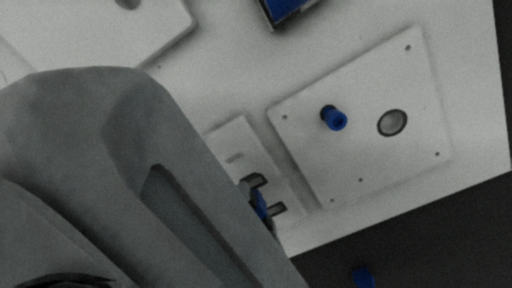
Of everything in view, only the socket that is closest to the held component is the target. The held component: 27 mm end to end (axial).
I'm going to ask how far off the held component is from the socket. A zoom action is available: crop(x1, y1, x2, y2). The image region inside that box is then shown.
crop(200, 140, 300, 240)
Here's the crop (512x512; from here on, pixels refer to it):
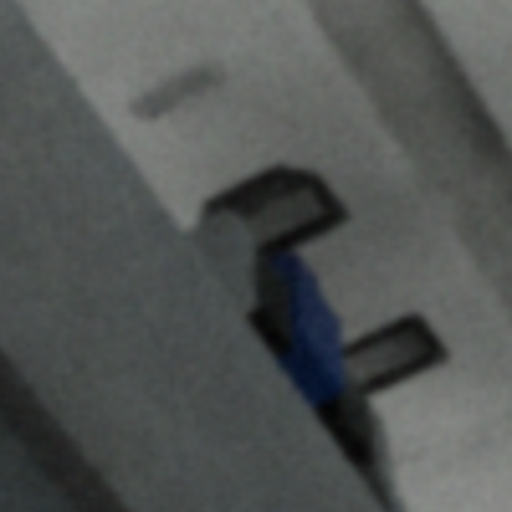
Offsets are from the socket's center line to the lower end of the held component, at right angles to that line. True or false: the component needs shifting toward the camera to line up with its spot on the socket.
True
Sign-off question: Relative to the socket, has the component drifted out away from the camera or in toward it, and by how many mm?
Out away from the camera, 4.3 mm
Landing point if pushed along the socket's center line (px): (262, 238)
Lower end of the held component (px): (260, 288)
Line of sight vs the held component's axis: 32°
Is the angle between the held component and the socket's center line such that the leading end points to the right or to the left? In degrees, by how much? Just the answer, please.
1° right
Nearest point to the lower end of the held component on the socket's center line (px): (264, 266)
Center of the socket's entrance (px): (266, 217)
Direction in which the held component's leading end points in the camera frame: [0.01, -0.30, 0.95]
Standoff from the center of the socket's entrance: 0.0130 m
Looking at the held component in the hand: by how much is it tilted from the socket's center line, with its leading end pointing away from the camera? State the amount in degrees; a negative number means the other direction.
7
